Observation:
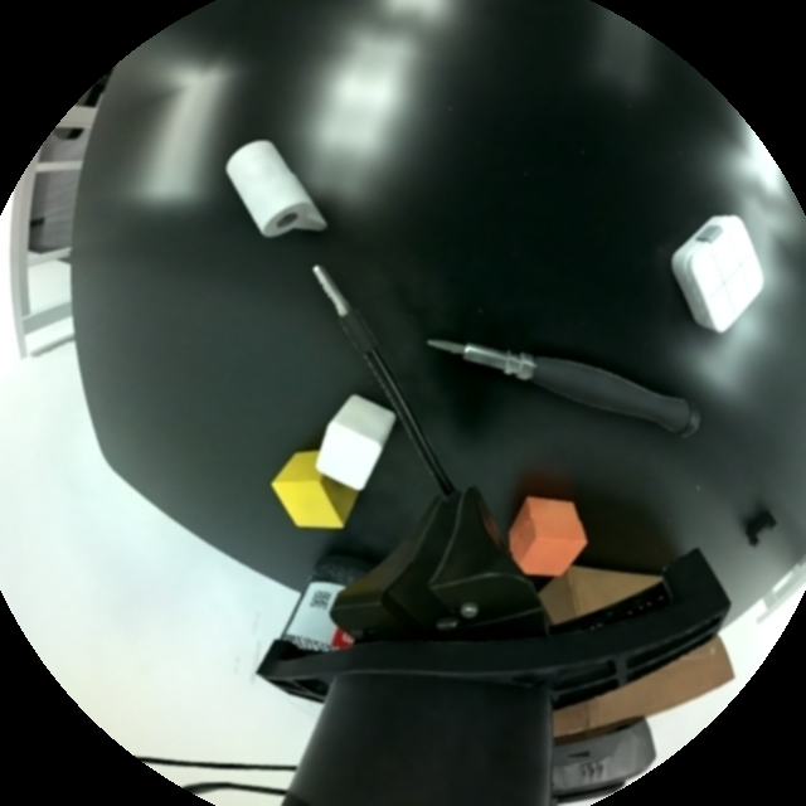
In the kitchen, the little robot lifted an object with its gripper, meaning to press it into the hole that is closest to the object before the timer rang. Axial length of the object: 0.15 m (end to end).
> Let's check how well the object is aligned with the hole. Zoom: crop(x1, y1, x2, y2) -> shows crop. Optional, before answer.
crop(210, 170, 420, 380)
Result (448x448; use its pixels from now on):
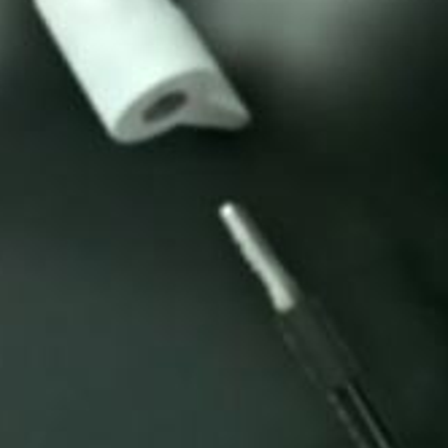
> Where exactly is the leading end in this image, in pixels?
(228, 207)
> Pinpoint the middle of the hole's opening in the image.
(165, 106)
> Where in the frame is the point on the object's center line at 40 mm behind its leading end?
(352, 407)
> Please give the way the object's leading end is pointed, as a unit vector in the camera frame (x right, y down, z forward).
[-0.50, -0.81, -0.30]
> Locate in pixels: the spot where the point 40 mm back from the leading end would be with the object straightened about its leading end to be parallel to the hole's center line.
(352, 407)
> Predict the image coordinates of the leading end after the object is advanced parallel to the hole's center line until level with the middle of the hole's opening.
(164, 102)
